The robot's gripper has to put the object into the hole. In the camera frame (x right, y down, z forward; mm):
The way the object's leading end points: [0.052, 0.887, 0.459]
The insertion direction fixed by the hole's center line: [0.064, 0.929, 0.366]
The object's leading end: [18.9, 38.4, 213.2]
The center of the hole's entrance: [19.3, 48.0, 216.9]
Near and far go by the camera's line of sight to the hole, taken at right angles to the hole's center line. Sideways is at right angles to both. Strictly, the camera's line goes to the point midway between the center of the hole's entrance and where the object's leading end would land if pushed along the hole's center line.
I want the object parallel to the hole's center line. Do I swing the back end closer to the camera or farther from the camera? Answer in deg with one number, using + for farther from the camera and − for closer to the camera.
5.8
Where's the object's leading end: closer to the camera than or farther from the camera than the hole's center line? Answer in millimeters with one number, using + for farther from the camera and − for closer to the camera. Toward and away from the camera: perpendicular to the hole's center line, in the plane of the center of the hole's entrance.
0.1
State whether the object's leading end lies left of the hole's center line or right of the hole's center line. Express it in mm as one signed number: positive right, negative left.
0.3
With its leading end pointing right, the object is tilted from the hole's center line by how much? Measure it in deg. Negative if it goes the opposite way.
-1.0
